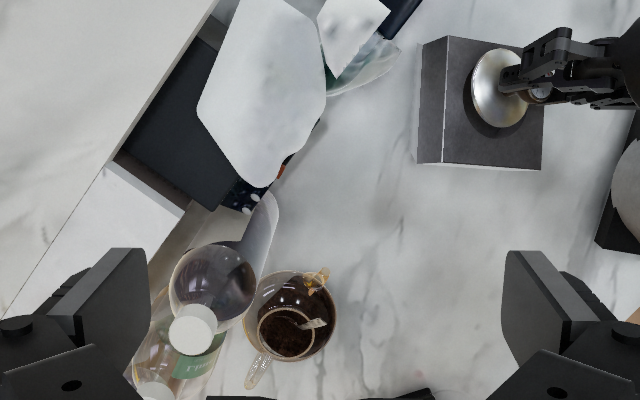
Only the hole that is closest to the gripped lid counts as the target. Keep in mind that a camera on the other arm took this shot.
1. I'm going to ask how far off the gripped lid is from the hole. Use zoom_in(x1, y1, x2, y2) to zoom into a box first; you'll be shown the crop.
zoom_in(380, 0, 550, 170)
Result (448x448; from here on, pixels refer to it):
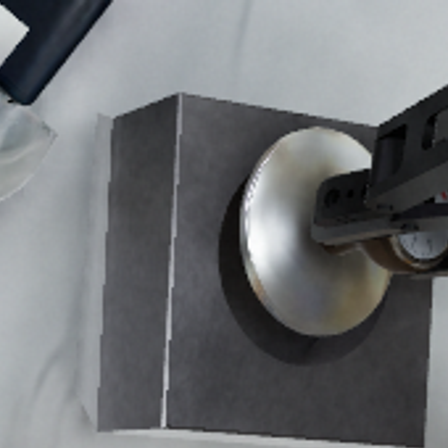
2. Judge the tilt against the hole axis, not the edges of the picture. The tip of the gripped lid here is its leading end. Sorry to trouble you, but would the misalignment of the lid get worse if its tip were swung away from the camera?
No
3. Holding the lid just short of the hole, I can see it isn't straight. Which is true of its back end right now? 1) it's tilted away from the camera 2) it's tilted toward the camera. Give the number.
1
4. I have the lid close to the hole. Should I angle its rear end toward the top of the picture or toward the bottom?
Top
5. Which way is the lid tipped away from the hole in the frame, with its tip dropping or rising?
rising
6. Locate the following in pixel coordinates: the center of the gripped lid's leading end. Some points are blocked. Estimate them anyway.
(318, 233)
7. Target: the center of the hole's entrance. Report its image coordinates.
(306, 259)
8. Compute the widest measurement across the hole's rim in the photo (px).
213
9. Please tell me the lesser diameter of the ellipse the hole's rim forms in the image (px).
172
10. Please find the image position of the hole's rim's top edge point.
(288, 153)
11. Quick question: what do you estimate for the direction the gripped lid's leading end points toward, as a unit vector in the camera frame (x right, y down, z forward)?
[-0.47, -0.04, 0.88]
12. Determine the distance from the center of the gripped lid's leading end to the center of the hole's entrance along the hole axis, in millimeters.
9.3
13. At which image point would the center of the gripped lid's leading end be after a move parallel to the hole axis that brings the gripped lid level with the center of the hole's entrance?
(301, 236)
